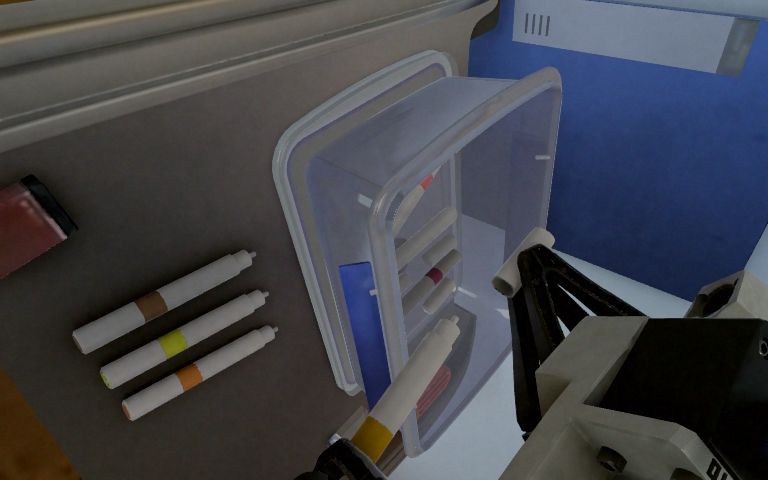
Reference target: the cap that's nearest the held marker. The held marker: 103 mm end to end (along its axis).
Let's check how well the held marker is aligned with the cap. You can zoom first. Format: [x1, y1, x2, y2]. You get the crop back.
[400, 250, 550, 400]
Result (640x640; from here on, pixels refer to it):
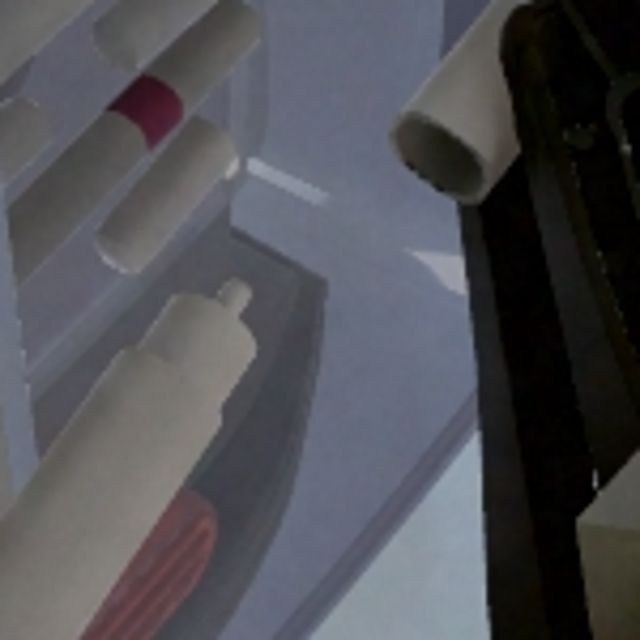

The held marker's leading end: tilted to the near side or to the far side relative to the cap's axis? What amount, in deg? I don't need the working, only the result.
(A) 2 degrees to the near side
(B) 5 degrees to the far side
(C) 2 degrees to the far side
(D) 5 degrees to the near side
B

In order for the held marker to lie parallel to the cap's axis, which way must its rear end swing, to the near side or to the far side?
far side

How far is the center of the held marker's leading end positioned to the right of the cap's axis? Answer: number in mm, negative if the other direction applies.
-8

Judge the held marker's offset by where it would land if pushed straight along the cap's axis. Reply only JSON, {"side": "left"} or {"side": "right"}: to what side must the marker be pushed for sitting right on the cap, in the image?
{"side": "right"}

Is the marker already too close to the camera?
No

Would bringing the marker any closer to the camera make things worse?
No

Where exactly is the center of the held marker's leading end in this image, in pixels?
[243, 283]

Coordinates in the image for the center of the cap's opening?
[439, 158]

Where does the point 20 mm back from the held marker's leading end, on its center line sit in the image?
[144, 426]

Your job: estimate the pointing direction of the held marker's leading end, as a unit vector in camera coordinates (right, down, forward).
[0.58, -0.65, 0.50]

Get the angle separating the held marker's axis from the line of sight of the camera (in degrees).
62

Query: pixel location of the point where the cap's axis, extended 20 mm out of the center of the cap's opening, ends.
[335, 287]

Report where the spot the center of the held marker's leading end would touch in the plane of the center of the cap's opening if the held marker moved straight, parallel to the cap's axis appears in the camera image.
[376, 123]

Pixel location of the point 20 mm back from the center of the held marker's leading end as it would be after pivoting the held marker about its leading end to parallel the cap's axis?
[128, 421]

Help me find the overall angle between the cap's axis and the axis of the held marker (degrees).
6
